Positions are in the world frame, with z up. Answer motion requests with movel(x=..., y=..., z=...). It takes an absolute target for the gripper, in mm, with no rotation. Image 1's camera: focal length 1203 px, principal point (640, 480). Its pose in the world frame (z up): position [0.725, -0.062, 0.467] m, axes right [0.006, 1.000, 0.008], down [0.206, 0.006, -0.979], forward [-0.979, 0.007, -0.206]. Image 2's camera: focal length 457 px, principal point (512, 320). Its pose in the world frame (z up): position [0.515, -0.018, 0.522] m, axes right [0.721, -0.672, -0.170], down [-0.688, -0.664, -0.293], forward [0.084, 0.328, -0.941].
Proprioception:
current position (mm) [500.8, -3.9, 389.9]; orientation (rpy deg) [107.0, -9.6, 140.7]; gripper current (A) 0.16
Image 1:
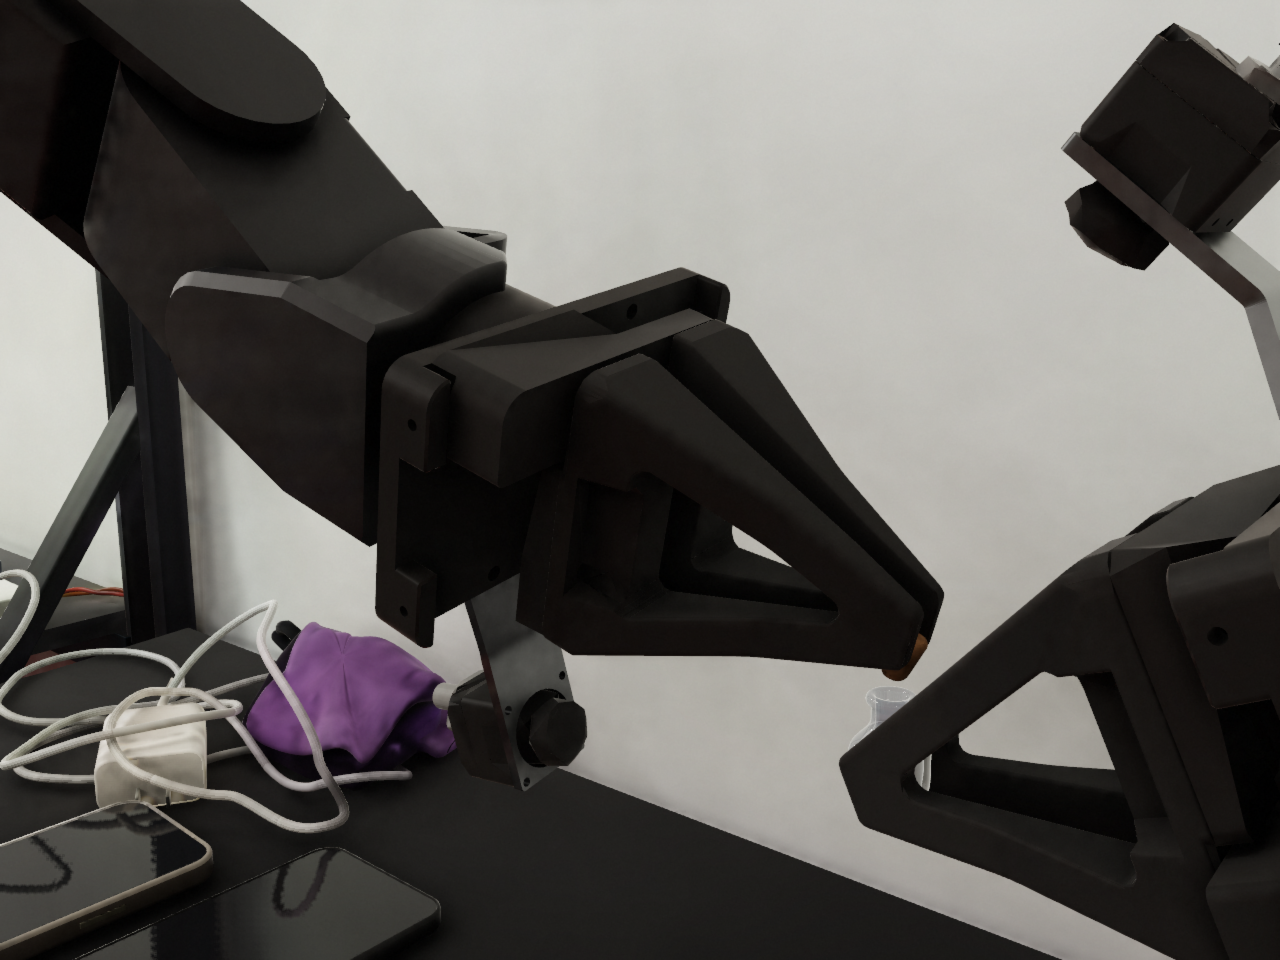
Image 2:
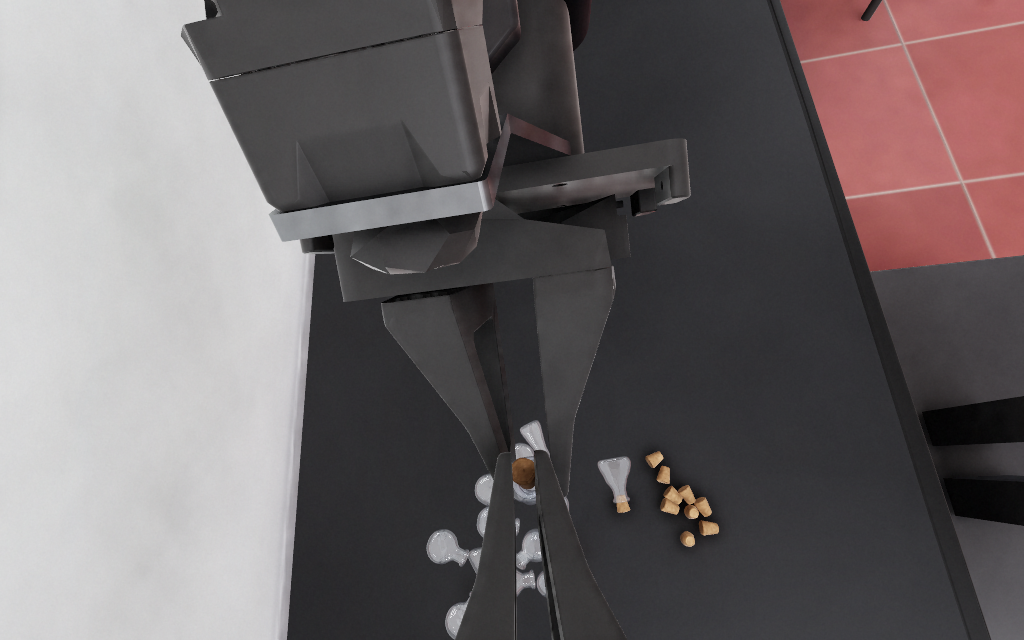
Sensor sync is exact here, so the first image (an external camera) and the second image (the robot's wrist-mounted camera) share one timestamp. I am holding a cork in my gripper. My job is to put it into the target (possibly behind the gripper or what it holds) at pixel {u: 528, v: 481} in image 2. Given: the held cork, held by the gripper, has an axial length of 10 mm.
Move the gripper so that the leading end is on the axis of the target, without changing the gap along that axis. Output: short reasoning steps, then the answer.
Now at [500.8, -3.9, 389.9]
Move by [-0.6, 0.2, 0.0]
x: 500.8 - 0.6 = 500.2
y: -3.9 + 0.2 = -3.7
z: 389.9 + 0.0 = 389.9
So: movel(x=500.2, y=-3.7, z=389.9)
